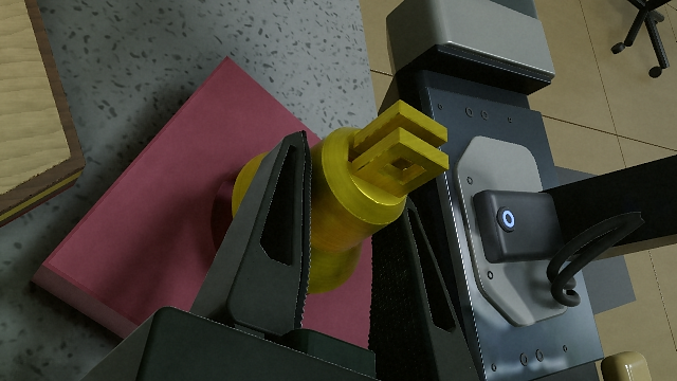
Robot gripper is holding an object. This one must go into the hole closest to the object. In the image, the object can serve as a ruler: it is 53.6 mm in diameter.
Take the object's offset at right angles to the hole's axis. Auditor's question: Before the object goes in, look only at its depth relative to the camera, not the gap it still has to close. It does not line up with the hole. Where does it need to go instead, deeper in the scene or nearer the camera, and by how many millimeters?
Deeper in the scene, 0.9 mm
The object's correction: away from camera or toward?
Away from the camera.
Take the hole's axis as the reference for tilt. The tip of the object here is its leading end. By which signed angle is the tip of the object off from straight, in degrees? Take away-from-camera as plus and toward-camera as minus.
-6°
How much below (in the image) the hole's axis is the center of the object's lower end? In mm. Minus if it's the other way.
+0.2
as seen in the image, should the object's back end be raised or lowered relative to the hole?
it should be lowered.
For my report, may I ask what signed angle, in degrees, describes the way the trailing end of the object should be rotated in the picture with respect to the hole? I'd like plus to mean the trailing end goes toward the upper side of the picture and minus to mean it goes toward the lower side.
-6°
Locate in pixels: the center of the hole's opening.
(280, 227)
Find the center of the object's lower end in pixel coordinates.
(302, 218)
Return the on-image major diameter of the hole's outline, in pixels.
145 px
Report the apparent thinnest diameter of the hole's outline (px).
124 px
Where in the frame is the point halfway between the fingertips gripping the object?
(344, 174)
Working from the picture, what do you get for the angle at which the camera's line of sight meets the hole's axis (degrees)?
32°
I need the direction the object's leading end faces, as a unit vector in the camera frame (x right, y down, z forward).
[-0.59, 0.41, 0.70]
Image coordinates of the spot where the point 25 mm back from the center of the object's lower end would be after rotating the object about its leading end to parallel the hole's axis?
(343, 199)
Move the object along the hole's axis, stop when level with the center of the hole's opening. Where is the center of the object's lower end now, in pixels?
(278, 229)
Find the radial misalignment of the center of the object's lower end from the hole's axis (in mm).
1.0 mm
